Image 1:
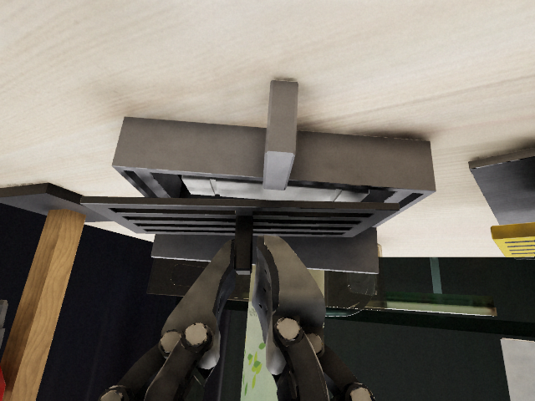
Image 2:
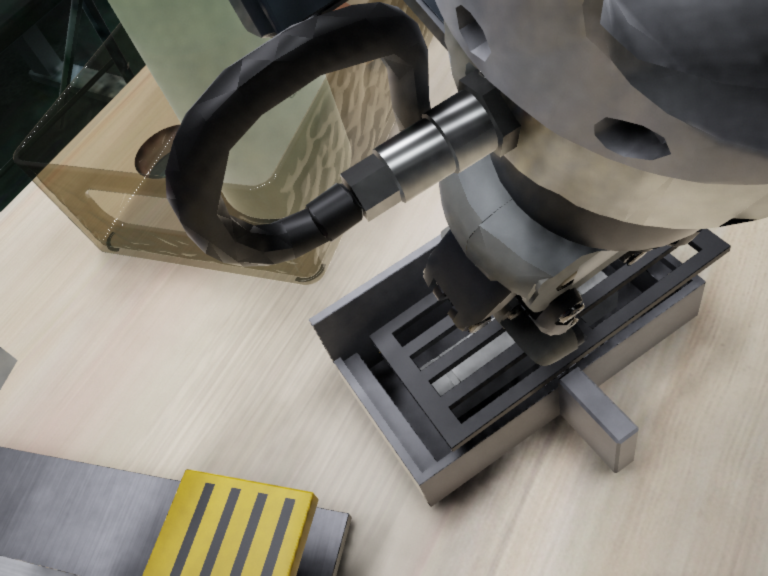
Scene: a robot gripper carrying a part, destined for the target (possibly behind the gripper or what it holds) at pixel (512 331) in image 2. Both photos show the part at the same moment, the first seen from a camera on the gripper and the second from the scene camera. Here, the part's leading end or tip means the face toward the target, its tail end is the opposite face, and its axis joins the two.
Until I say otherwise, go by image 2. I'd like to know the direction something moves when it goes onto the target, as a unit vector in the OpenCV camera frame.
[0.22, 0.57, 0.79]
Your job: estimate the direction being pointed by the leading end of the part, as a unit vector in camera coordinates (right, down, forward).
[0.28, 0.55, 0.79]
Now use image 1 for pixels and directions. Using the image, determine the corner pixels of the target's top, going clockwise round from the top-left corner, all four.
(214, 182), (336, 191), (326, 205), (219, 197)
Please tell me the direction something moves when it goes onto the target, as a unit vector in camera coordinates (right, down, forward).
[0.07, -0.94, 0.32]
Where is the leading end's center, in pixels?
(245, 217)
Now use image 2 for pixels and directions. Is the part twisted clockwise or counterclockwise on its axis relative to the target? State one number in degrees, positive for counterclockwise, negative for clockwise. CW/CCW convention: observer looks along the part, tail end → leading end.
-0.8
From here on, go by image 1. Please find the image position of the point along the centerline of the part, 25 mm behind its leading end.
(243, 267)
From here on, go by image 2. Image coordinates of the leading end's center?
(542, 297)
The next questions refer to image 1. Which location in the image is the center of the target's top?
(274, 194)
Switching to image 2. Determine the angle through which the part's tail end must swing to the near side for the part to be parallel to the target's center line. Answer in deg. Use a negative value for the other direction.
-1.1
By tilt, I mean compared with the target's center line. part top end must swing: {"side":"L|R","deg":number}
{"side":"R","deg":3.5}
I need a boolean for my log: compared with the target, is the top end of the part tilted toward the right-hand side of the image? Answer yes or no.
no
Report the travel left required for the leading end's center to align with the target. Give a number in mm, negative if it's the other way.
13.5
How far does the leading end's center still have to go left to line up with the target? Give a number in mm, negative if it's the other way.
13.5
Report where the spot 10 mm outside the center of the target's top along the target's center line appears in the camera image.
(510, 318)
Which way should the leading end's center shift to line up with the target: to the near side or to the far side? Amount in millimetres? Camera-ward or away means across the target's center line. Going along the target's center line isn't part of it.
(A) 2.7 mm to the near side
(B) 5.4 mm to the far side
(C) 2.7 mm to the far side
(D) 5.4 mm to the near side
D
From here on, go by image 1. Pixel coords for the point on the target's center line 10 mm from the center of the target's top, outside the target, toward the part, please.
(273, 212)
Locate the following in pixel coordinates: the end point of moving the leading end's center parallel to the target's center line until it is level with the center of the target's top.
(248, 190)
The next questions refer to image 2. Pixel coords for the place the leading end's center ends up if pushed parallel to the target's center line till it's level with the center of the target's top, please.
(544, 317)
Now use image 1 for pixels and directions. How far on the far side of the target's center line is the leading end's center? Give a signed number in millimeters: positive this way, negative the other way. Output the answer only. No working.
-2.7
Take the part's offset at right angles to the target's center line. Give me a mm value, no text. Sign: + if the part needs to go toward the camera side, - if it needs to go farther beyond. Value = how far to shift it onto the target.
-2.7
